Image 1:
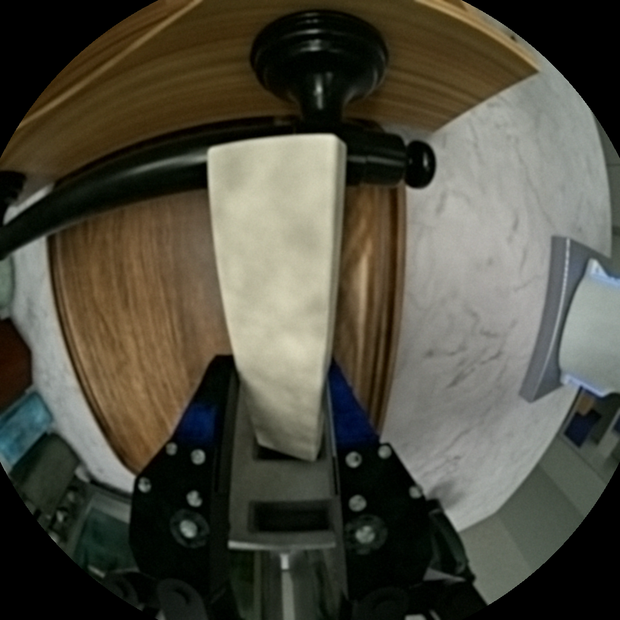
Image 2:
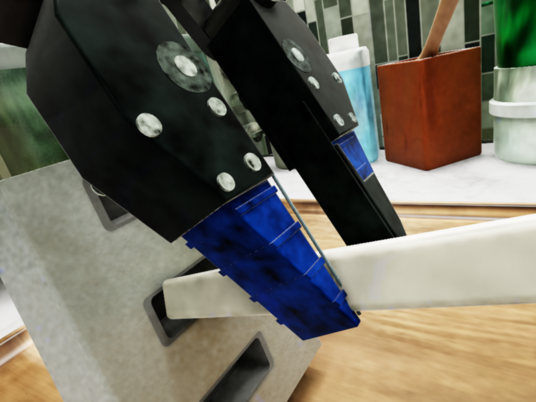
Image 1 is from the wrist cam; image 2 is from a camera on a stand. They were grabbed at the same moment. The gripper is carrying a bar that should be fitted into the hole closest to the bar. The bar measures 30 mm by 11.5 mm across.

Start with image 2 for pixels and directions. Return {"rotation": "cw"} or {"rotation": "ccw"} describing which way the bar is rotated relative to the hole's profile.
{"rotation": "cw"}

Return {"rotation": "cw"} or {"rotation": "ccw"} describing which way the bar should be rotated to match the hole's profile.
{"rotation": "ccw"}

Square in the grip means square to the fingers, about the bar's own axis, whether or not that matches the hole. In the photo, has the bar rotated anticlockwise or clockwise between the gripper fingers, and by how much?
It has rotated 20.5° clockwise between the fingers.

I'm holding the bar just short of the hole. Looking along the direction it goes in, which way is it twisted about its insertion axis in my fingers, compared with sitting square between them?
Clockwise

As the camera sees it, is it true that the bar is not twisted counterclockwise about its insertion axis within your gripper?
Yes

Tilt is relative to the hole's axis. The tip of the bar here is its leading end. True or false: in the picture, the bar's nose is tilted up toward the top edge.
False

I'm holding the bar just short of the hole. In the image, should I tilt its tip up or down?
Up

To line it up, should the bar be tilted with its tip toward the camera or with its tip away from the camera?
Tilt it 2.7° with its tip toward the camera.

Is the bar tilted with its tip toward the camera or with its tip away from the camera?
It's tilted 2.7° with its tip away from the camera.
